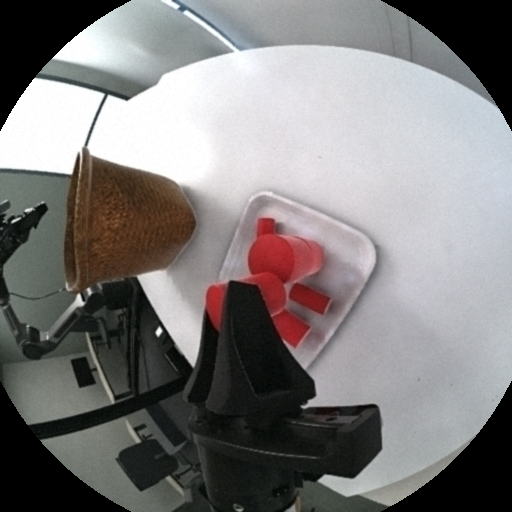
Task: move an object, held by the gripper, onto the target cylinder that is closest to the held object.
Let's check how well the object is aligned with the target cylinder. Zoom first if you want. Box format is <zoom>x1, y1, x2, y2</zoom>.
<zoom>170, 190, 340, 360</zoom>
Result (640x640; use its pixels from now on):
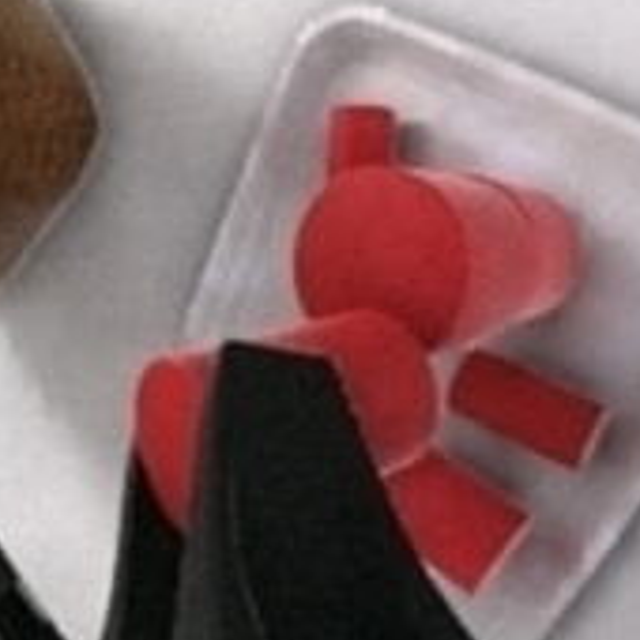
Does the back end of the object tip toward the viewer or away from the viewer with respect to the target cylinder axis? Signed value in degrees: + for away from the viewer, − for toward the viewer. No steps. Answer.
14.8
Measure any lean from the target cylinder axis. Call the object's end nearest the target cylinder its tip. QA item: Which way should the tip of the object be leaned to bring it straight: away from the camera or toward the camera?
The tip should be leaned 14.8° away from the camera.
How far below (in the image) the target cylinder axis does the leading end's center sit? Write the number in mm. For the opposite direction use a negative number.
26
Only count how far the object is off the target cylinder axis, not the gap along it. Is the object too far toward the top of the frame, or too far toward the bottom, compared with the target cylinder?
Too far toward the bottom
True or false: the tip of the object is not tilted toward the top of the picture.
False
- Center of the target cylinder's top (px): [373, 266]
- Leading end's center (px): [376, 388]
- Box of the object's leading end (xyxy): [321, 309, 440, 465]
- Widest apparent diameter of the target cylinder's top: 203 px
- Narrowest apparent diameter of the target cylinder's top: 175 px
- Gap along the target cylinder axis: 5 mm
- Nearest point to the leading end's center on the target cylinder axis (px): [360, 267]
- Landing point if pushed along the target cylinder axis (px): [389, 384]
